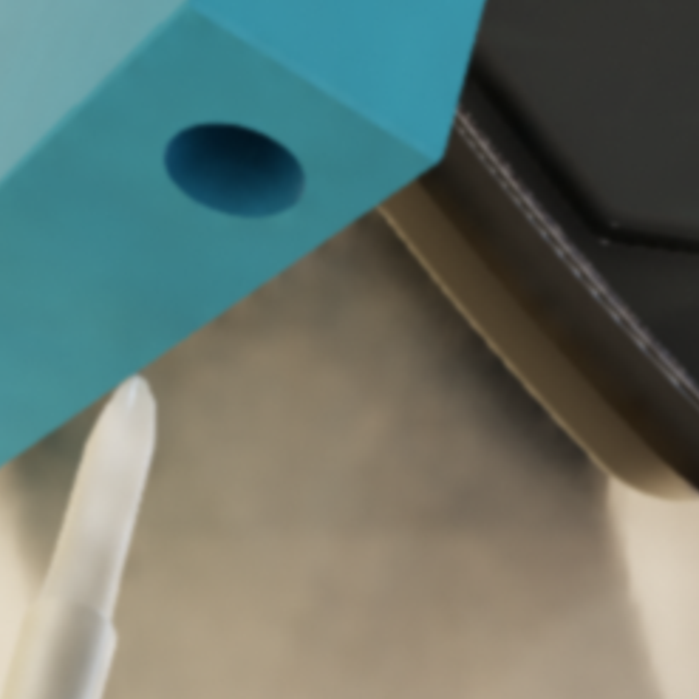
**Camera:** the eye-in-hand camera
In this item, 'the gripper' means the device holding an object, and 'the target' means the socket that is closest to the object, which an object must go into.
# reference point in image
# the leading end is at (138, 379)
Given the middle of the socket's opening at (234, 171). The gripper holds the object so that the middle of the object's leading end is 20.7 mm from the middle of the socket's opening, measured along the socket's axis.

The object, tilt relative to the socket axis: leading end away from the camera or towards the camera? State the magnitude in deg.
away, 8°
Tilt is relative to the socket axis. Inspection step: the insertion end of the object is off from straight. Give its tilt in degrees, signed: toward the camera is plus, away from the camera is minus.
-8°
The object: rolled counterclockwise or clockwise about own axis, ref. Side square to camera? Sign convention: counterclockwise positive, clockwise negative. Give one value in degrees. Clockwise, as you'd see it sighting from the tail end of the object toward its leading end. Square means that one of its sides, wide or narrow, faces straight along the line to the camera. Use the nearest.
-11
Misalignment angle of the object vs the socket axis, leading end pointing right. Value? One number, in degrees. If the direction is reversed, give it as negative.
0
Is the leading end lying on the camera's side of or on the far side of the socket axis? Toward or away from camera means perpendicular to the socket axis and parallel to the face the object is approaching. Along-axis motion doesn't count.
camera's side
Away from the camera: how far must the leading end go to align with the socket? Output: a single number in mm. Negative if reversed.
3.2
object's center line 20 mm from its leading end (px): (77, 601)
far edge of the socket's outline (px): (222, 212)
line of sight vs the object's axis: 55°
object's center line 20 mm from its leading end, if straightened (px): (72, 616)
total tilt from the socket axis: 8°
